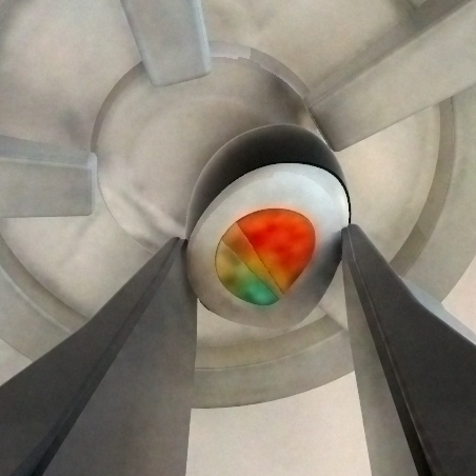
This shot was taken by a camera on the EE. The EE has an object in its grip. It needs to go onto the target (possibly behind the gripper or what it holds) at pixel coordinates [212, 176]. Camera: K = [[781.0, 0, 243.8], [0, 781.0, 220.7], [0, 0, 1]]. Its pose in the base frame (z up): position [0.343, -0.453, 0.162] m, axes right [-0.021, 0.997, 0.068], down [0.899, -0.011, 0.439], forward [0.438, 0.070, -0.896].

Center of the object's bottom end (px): x=265, y=206
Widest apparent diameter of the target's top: 172 px
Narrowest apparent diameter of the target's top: 158 px
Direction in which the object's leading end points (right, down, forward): [-0.03, -0.36, 0.93]
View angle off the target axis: 23°
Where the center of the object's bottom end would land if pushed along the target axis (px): x=259, y=179
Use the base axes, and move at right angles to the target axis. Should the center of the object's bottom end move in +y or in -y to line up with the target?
-y
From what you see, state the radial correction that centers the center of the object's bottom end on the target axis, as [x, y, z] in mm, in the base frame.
[-0.8, -9.9, 0.0]
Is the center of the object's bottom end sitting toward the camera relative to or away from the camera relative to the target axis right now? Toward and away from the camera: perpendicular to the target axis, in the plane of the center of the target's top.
Away
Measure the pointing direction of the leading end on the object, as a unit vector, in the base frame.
[0.09, 0.04, -1.00]
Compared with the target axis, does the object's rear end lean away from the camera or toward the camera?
Toward
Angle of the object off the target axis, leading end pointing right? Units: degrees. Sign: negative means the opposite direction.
+1
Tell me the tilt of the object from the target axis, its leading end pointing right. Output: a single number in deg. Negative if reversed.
+1
